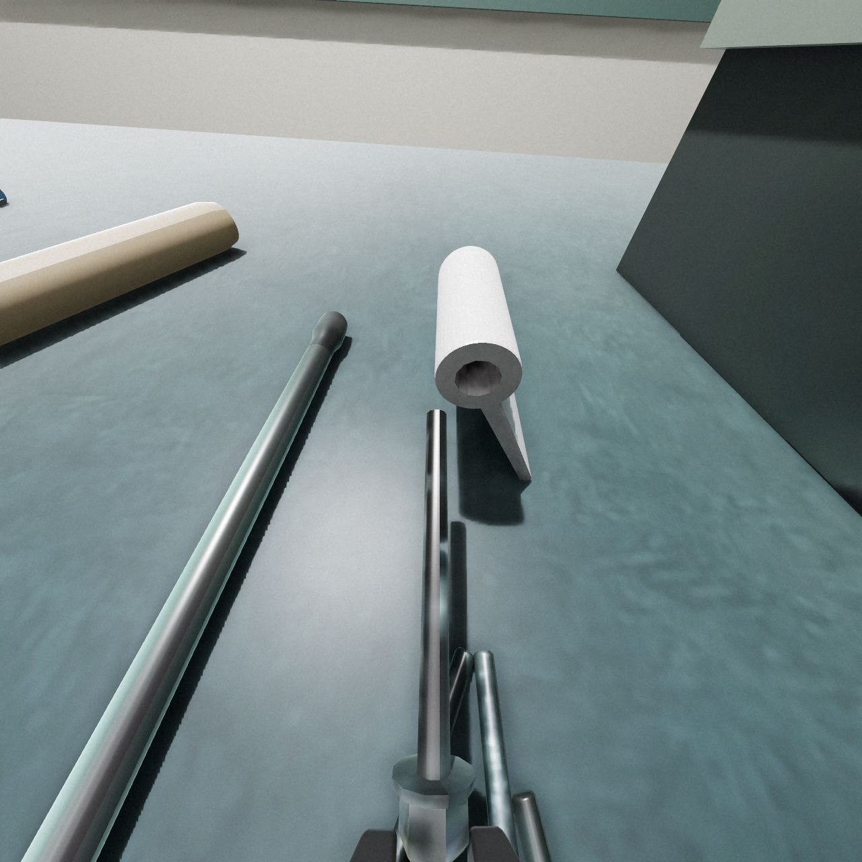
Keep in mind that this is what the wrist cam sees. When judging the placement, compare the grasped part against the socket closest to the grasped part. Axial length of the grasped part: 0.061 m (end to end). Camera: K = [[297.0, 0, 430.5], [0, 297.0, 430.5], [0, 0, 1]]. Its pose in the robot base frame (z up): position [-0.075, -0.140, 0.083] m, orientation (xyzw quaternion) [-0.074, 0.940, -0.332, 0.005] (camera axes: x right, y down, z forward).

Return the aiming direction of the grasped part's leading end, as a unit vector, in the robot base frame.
[0.13, -0.98, 0.17]
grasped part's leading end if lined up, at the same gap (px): [479, 393]
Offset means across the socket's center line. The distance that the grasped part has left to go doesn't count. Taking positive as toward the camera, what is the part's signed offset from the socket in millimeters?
-5.4 mm
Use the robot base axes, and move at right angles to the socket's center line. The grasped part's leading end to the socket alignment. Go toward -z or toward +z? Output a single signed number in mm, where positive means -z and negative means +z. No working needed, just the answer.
-6.5
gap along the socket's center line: 4.1 mm
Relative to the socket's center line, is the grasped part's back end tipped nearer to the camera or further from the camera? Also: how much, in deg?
further, 10 deg
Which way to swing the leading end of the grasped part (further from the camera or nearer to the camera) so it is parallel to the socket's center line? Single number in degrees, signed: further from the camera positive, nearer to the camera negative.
10
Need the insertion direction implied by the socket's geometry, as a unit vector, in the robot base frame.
[0.11, -0.99, 0.00]
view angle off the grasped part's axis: 58 deg
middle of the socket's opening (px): [477, 379]
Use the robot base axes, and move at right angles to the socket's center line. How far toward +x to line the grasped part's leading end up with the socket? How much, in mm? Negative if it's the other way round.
-8.2
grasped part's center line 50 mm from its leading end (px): [433, 724]
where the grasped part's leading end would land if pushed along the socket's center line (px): [436, 399]
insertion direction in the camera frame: [0.03, -0.78, 0.63]
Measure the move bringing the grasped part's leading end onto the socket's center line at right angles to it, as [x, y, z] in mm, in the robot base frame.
[-8.2, -0.9, 6.5]
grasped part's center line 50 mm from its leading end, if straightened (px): [426, 745]
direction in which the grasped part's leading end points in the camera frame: [0.02, -0.87, 0.48]
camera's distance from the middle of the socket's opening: 6.4 cm
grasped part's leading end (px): [436, 412]
